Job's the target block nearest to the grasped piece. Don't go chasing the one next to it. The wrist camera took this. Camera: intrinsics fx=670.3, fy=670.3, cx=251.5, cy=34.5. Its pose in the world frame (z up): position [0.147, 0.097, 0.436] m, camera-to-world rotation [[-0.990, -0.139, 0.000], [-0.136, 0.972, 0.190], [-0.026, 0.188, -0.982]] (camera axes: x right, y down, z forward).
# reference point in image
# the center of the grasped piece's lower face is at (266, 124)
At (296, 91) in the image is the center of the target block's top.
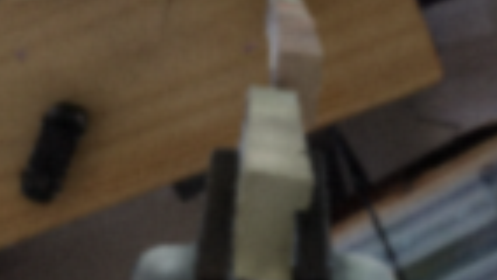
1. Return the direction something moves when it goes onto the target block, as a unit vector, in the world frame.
[0.00, 0.00, -1.00]
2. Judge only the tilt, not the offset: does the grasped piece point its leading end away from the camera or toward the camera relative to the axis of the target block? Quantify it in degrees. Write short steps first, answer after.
If it were straight, the grasped piece would be seen about 18° from end-on
It's seen about 17° from end-on
Its back end leans 18 - 17 = 1° toward the camera, so its leading end points away from the camera
Final answer: Away, 1°
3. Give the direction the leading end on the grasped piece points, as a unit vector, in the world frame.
[0.01, 0.02, -1.00]
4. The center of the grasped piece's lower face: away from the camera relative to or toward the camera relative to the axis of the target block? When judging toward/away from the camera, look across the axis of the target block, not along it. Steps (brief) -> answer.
Leading end at (266, 124), target block at (296, 91)
Gap along the axis ≈ 3.2 mm
Pushed straight on, it lands at (266, 121)
Its miss has a component of 29.0 px away from the camera
Scale that way ≈ 2.96 px/mm
Offset = 29.0 / 2.96 = 9.8 mm
Final answer: Away
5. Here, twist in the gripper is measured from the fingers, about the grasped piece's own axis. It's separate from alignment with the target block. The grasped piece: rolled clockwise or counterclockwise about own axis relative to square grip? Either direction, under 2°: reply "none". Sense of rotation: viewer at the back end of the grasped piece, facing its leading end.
Clockwise
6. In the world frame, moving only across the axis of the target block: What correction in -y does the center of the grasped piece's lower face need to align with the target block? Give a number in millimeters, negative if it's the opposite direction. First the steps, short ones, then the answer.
Move right ≈ 10.5 mm, along [-0.98, -0.20, 0.00]
Move away from the camera ≈ -9.8 mm, along [-0.20, 0.98, 0.00]
y: 10.5 × -0.2 + -9.8 × 0.98 = -11.7 mm
Final answer: 11.7
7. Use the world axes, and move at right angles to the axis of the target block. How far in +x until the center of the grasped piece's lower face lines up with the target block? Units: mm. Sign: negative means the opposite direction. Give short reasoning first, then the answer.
Move right ≈ 10.5 mm, along [-0.98, -0.20, 0.00]
Move away from the camera ≈ -9.8 mm, along [-0.20, 0.98, 0.00]
x: 10.5 × -0.98 + -9.8 × -0.2 = -8.3 mm
Final answer: -8.3
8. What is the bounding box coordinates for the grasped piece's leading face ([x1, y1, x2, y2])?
[237, 84, 295, 164]
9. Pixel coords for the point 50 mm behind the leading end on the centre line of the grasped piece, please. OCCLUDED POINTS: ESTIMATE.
(266, 185)
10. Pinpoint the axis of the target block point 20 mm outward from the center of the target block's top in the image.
(299, 109)
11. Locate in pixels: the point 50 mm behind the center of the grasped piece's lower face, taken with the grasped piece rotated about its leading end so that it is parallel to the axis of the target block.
(265, 189)
